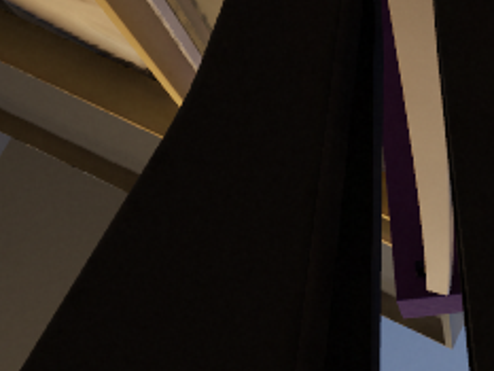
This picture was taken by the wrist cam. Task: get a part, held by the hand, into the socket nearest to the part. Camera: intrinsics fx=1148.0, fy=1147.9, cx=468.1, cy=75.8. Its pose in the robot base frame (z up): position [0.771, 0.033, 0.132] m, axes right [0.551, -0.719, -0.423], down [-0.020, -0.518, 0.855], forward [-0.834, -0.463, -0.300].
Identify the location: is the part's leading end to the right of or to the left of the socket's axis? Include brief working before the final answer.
Leading end at (438, 286), socket at (428, 267)
Gap along the axis ≈ 2.8 mm
Pushed straight in, it lands at (439, 288)
Its miss has a component of 10.4 px right
Scale that way ≈ 3.82 px/mm
Offset = 10.4 / 3.82 = 2.7 mm
=> right
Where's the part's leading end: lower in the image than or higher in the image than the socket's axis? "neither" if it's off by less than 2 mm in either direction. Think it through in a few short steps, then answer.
Leading end at (438, 286), socket at (428, 267)
Gap along the axis ≈ 2.8 mm
Pushed straight in, it lands at (439, 288)
Its miss has a component of 21.0 px toward the bottom of the picture
Scale that way ≈ 3.83 px/mm
Offset = 21.0 / 3.83 = 5.5 mm
=> lower
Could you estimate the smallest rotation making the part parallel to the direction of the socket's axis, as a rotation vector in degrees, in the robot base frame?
[0, -1, 0]
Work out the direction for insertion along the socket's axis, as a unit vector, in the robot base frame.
[-0.80, -0.61, 0.00]
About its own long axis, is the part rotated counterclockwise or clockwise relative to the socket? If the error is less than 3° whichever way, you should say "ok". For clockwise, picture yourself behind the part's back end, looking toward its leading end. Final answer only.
clockwise
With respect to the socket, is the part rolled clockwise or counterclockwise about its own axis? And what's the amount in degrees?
21° clockwise
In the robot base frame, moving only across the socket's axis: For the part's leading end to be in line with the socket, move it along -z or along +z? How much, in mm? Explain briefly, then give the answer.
Move right ≈ -2.7 mm, along [0.55, -0.72, -0.42]
Move toward the bottom of the picture ≈ -5.5 mm, along [0.26, -0.34, 0.91]
z: -2.7 × -0.42 + -5.5 × 0.91 = -3.9 mm
=> 3.9 mm -z
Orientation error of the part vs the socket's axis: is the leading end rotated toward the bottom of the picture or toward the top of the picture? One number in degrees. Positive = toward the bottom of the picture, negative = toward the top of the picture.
1
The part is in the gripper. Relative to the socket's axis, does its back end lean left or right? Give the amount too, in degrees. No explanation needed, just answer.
0°
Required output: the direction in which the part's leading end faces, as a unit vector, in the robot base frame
[-0.80, -0.61, 0.01]
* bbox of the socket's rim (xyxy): [414, 257, 443, 277]
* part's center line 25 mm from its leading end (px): (437, 269)
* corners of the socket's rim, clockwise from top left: (414, 260), (441, 257), (443, 274), (415, 277)
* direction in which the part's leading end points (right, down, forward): [-0.01, 0.34, 0.94]
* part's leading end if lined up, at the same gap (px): (428, 265)
